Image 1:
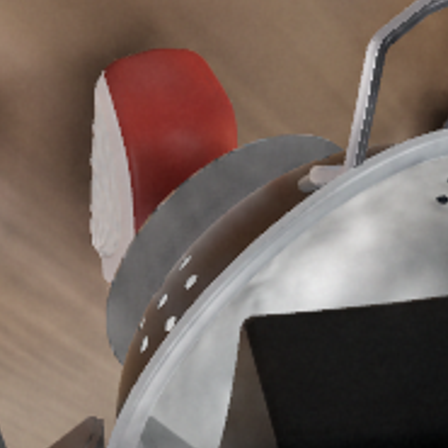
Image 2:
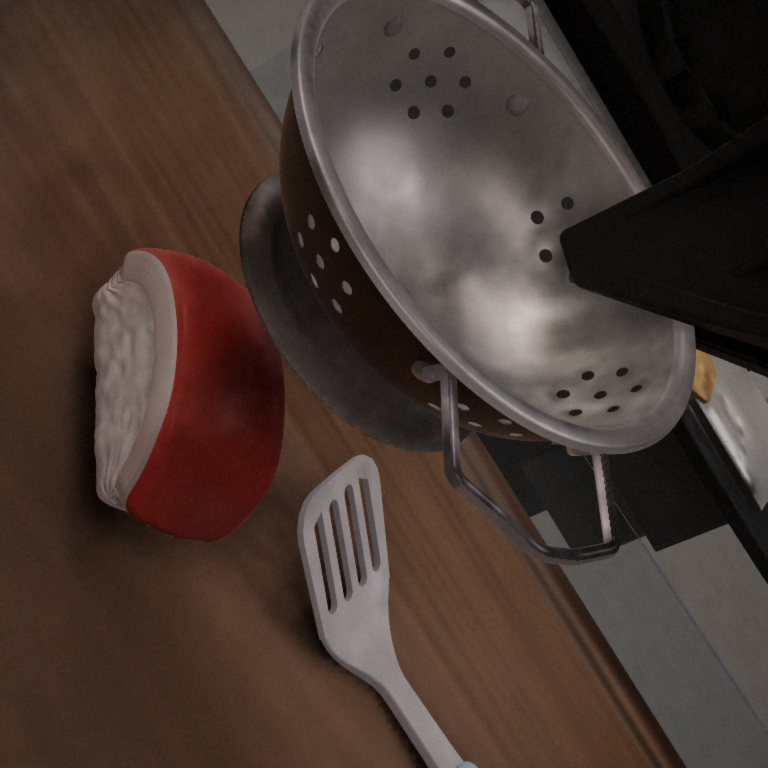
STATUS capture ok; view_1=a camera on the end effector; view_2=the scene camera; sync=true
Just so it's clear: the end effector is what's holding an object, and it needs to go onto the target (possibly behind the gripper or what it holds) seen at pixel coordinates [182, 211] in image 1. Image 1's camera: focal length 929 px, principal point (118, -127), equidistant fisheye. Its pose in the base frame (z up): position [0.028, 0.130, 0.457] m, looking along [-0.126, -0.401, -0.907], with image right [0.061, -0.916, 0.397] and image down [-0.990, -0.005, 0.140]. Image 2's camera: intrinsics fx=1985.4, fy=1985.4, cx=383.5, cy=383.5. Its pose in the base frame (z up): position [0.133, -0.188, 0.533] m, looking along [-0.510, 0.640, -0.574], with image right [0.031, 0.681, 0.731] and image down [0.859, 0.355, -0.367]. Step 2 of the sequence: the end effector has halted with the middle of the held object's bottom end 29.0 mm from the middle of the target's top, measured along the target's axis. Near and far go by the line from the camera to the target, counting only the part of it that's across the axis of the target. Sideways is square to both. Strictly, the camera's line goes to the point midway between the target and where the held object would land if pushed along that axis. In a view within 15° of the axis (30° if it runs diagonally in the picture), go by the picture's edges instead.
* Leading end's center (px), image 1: (243, 267)
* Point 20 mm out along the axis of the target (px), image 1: (227, 253)
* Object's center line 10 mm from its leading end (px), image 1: (272, 296)
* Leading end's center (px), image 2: (365, 309)
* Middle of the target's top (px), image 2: (249, 355)
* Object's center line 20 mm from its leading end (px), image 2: (439, 254)
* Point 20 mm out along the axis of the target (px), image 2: (323, 315)
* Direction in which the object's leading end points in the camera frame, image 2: [-0.67, 0.48, 0.56]
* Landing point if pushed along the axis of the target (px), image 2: (256, 367)
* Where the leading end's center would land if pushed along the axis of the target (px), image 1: (176, 204)

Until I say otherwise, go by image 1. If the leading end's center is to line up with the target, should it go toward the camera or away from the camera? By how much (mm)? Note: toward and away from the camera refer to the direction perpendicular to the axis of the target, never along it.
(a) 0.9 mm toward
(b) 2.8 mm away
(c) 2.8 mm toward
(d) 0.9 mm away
b

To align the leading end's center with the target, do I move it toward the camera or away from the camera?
Away

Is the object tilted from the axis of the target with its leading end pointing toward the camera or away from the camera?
Toward

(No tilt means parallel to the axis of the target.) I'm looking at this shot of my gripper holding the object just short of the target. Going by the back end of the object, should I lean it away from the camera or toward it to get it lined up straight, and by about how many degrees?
Toward the camera, 7°
